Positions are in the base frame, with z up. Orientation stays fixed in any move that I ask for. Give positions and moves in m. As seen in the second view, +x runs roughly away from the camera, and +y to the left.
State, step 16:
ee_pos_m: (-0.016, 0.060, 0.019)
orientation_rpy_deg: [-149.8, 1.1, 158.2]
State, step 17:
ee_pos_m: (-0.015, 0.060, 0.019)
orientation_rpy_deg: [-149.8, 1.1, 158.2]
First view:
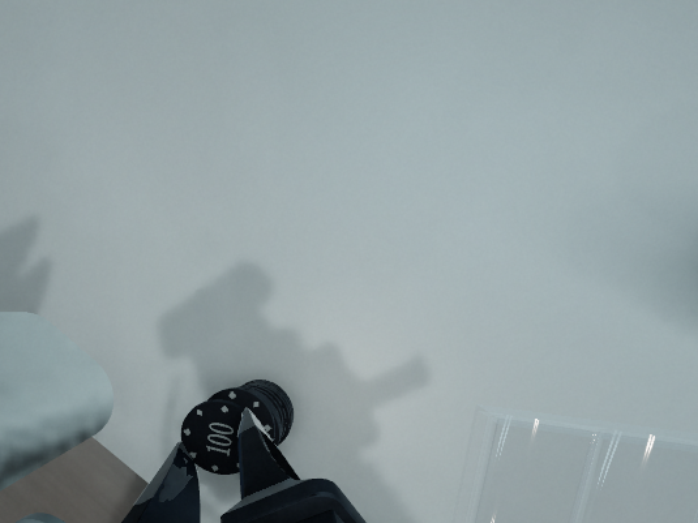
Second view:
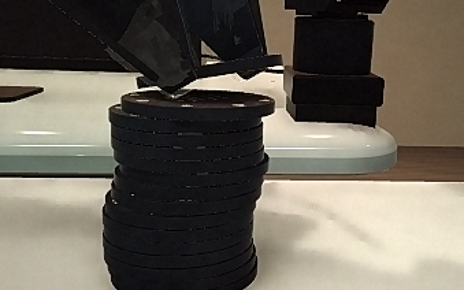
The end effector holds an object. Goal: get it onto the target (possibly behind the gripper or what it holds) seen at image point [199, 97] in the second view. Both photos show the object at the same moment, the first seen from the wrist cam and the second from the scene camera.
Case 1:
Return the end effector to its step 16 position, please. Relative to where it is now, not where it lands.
(-0.001, 0.000, 0.000)
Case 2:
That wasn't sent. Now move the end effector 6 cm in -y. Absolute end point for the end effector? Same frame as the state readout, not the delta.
(-0.015, 0.000, 0.019)
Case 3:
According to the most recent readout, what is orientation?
[-149.8, 1.1, 158.2]
